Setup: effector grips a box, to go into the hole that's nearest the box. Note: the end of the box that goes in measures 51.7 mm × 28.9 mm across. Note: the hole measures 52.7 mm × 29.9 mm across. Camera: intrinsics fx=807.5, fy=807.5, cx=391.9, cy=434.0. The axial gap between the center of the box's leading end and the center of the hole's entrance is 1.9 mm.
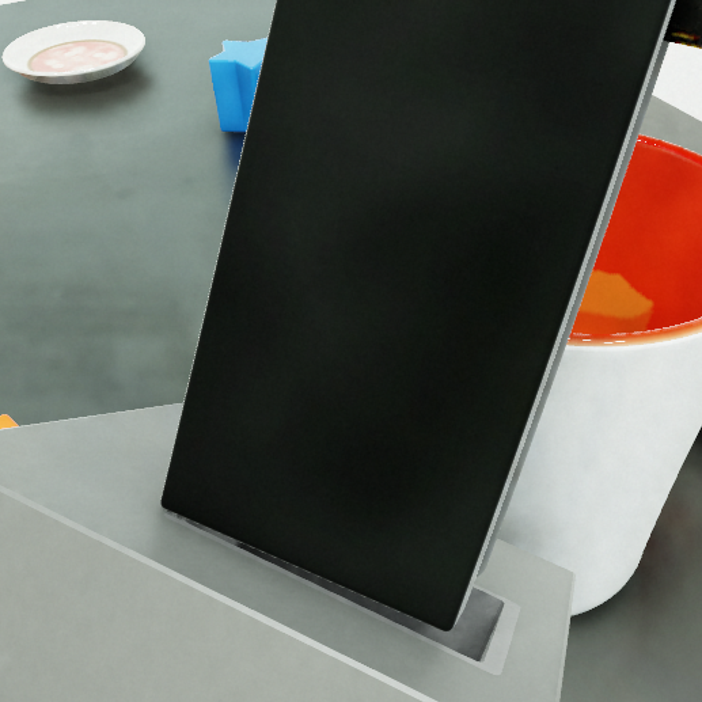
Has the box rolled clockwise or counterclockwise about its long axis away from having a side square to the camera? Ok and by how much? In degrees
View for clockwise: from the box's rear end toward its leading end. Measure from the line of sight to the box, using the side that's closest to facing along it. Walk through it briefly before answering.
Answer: Across its leading end, its midline runs from [200, 489] to [469, 602]
Square to the camera, that would run from [184, 501] to [472, 585]
So it's rolled about 16° clockwise
=> 16 degrees clockwise
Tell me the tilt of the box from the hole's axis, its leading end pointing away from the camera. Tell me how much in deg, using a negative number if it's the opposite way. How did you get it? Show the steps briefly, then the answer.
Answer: If it were straight, the box would be seen about 70° from end-on
It's seen about 66° from end-on
Its rear end leans 70 - 66 = 4° toward the camera, so its leading end points away from the camera
=> 4
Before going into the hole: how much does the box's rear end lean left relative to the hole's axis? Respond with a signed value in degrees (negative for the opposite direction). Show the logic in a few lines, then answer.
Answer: Leading end at [329, 543]
50 mm back along its center line: [414, 258]
If it were straight, that would be at [434, 265]
The difference has a component of 20.3 px left
At about 6.34 px/mm, that's 20.3 / 6.34 = 3.2 mm
Its rear end leans asin(3.2 / 50) = 4° that way, so its leading end points right
=> 4
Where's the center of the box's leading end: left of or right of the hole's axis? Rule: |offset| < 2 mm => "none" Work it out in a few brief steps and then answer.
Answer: Leading end at [329, 543], hole at [354, 563]
Gap along the axis ≈ 1.9 mm
Pushed straight in, it lands at [325, 553]
Its miss has a component of 30.8 px left
Scale that way ≈ 5.8 px/mm
Offset = 30.8 / 5.8 = 5.3 mm
=> left
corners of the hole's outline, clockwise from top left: [181, 519], [257, 487], [506, 602], [482, 664]
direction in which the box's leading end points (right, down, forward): [-0.29, 0.92, 0.26]
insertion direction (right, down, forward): [-0.35, 0.92, 0.20]
